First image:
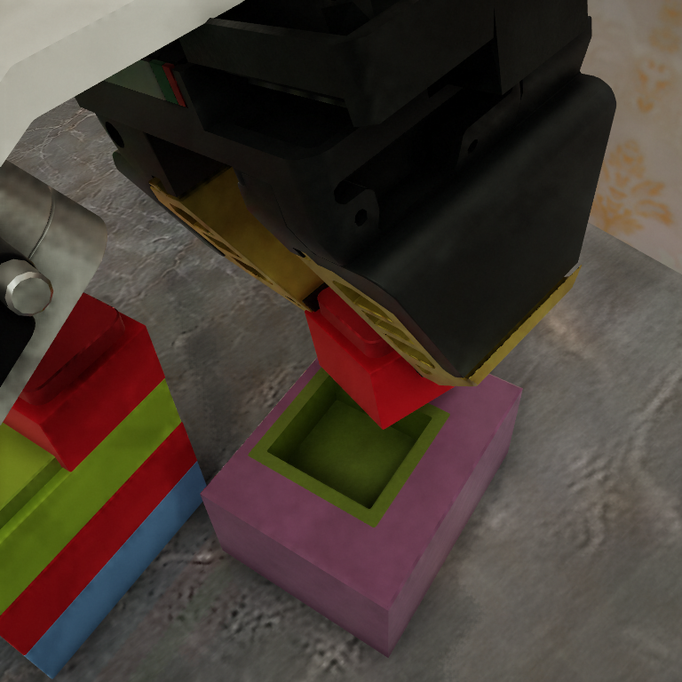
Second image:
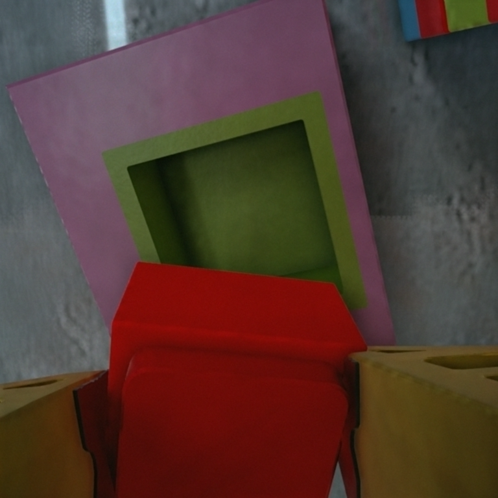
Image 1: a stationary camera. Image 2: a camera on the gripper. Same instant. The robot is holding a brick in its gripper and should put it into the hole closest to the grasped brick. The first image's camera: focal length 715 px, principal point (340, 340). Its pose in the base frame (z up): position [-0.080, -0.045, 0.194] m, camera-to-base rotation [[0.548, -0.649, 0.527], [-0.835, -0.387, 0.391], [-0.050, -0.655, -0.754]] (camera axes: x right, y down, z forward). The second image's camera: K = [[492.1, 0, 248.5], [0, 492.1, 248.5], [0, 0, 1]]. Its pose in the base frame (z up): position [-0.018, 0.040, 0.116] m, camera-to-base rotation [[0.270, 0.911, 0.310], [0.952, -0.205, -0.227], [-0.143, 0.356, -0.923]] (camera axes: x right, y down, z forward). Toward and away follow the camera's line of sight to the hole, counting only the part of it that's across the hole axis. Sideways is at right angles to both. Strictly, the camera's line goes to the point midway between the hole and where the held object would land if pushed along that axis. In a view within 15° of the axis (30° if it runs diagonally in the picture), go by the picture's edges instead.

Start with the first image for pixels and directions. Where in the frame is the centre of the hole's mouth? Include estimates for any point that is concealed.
(350, 434)

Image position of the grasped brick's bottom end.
(398, 366)

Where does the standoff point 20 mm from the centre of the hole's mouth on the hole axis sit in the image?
(347, 389)

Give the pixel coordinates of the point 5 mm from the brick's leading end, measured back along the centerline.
(396, 352)

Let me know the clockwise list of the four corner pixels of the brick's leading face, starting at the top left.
(318, 364), (412, 312), (484, 368), (383, 430)

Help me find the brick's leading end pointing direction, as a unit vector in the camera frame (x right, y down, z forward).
[0.19, 0.75, 0.64]

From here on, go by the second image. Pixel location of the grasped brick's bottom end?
(225, 357)

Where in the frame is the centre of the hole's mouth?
(236, 231)

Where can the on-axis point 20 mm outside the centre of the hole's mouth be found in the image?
(213, 276)

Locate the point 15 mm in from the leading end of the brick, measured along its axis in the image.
(226, 417)

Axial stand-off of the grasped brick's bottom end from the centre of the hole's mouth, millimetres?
14 mm

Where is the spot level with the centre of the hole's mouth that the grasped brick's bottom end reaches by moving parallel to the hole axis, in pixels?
(238, 318)

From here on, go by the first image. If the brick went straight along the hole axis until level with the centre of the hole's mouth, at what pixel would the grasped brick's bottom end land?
(398, 397)

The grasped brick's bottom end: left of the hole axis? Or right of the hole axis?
right

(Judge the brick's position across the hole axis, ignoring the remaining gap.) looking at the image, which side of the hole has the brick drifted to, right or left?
right

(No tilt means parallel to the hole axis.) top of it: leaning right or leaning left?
left

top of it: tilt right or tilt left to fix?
right

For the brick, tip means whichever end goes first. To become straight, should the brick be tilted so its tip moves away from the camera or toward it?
It should be tilted so its tip moves away from the camera.

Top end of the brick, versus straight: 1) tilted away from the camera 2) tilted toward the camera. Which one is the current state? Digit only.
1

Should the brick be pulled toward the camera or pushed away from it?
pulled

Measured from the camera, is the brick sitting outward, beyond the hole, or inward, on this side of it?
Outward

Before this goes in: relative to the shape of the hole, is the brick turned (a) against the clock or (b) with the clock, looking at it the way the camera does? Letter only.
b

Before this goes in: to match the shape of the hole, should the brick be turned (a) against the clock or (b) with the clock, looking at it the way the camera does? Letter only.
a

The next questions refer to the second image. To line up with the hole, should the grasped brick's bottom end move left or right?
left

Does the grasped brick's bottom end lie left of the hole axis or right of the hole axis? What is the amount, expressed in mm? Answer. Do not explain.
6 mm right

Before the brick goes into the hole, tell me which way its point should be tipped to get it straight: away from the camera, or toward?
Toward
